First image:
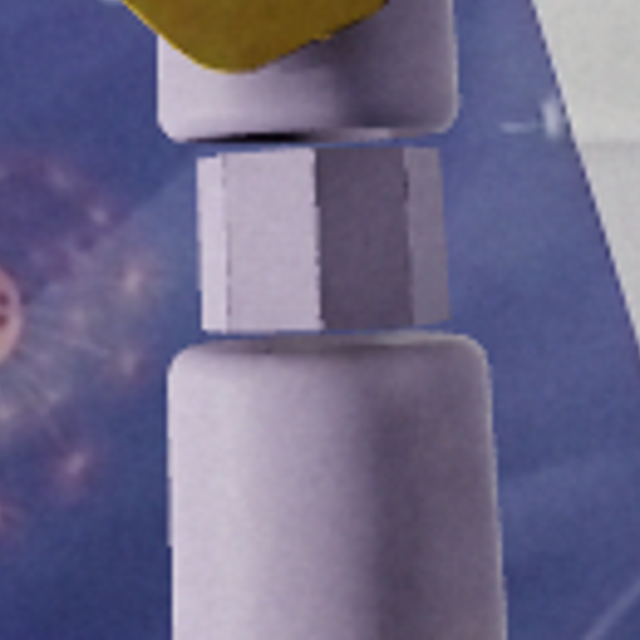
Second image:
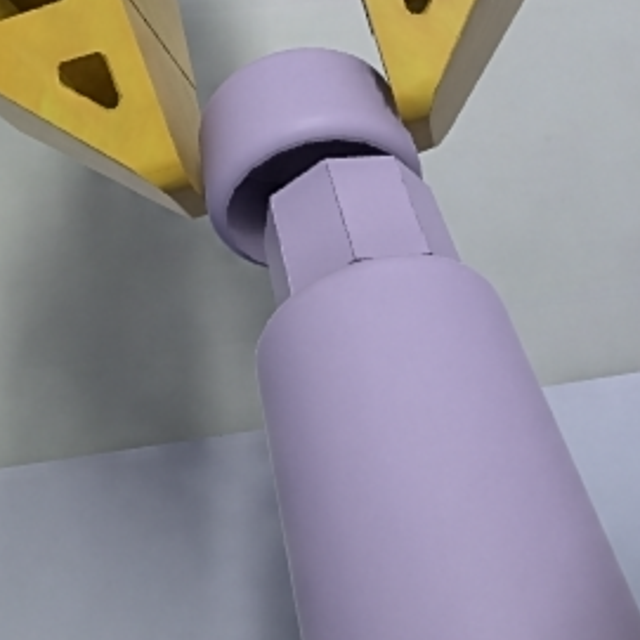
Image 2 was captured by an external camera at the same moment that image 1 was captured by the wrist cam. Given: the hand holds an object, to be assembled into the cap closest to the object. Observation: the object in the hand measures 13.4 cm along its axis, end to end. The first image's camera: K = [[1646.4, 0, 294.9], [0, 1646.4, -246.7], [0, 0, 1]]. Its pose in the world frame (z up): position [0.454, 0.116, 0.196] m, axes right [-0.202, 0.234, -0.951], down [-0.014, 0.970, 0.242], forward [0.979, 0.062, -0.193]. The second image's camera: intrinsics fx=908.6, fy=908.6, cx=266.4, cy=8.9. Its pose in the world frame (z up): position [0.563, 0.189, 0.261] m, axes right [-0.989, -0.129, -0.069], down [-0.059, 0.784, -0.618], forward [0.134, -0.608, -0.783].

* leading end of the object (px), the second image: [346, 215]
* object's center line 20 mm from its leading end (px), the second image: [406, 409]
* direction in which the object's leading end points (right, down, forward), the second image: [-0.17, -0.58, 0.79]
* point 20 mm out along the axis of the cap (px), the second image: [368, 398]
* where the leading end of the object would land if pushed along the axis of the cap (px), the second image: [343, 204]
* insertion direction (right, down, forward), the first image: [-0.04, -0.96, 0.27]
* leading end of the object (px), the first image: [318, 155]
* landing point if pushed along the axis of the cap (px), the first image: [317, 134]
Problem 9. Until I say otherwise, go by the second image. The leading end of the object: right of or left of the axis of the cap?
right
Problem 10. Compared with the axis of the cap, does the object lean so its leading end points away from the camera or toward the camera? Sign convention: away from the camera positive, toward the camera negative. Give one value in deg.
0
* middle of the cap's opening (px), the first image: [310, 136]
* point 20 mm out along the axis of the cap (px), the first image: [322, 436]
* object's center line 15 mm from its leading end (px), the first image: [328, 383]
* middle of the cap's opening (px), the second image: [319, 207]
